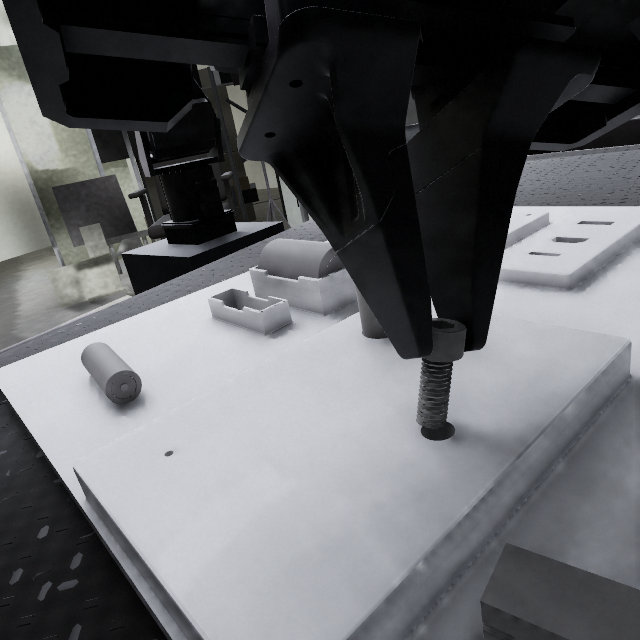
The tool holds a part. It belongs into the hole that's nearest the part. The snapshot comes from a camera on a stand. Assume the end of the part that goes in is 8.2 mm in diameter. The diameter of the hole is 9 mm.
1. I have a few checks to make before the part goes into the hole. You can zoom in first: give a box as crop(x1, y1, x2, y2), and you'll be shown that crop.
crop(340, 320, 490, 470)
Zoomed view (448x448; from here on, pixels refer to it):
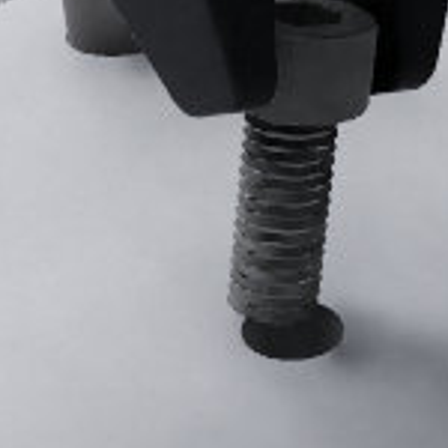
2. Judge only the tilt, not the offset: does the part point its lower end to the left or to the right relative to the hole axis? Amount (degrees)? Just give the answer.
Left, 11°
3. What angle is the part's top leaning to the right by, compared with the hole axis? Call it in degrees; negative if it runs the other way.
11
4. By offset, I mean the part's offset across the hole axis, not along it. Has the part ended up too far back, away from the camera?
Yes
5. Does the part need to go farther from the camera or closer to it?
Closer to the camera, by 2.5 mm.
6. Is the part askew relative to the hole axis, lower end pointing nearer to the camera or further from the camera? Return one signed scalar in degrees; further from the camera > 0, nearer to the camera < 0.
-7
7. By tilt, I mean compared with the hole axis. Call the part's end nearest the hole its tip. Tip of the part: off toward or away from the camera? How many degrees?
Toward, 7°
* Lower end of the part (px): (272, 304)
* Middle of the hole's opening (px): (292, 328)
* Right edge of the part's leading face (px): (318, 309)
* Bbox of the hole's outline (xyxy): [242, 300, 343, 358]
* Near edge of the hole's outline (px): (296, 359)
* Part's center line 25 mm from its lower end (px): (298, 48)
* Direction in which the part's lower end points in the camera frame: [-0.03, 0.96, 0.29]
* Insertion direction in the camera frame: [0.18, 0.91, 0.37]
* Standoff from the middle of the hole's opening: 1.1 mm
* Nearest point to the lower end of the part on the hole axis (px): (291, 318)
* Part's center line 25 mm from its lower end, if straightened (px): (244, 61)
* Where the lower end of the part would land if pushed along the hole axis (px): (273, 313)
